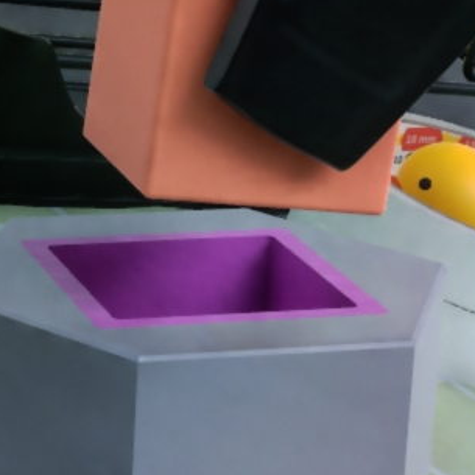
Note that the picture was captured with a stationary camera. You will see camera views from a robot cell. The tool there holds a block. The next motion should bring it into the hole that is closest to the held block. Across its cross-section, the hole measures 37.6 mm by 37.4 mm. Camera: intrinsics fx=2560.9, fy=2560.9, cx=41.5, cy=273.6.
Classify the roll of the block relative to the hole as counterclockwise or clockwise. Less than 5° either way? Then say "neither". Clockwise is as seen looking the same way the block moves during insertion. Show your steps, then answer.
Across its leading end, its midline runs from (110, 167) to (343, 185)
Matched to the hole, that would run from (111, 168) to (341, 184)
So it's rolled about 2° clockwise
Answer: neither
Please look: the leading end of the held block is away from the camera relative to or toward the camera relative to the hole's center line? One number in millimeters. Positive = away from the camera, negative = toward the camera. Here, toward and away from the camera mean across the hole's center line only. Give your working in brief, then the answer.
Leading end at (228, 176), hole at (197, 275)
Gap along the axis ≈ 19.4 mm
Pushed straight in, it lands at (220, 305)
Its miss has a component of 29.4 px toward the camera
Scale that way ≈ 2.01 px/mm
Offset = 29.4 / 2.01 = 14.6 mm
Answer: -14.6
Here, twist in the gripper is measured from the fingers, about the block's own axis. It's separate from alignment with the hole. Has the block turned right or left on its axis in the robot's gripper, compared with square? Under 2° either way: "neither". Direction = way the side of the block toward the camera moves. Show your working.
Across its leading end, its midline runs from (110, 167) to (343, 185)
Square in the fingers, that would run from (115, 171) to (337, 181)
So it's rolled about 7° left
Answer: Left
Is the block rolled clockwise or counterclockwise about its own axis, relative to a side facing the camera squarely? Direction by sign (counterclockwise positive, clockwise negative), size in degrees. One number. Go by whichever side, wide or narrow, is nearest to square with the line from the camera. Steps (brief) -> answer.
Across its leading end, its midline runs from (110, 167) to (343, 185)
Square to the camera, that would run from (106, 157) to (350, 195)
So it's rolled about 20° counterclockwise
Answer: 20
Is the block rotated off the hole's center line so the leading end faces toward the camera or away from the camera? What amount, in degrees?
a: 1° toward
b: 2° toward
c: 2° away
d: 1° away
b
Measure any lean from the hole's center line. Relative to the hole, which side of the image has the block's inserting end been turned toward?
Left
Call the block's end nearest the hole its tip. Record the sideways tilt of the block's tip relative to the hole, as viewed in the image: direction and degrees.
Left, 6°
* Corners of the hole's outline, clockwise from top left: (45, 245), (271, 235), (360, 307), (114, 319)
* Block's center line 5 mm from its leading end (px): (233, 142)
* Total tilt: 6°
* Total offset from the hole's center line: 15.1 mm
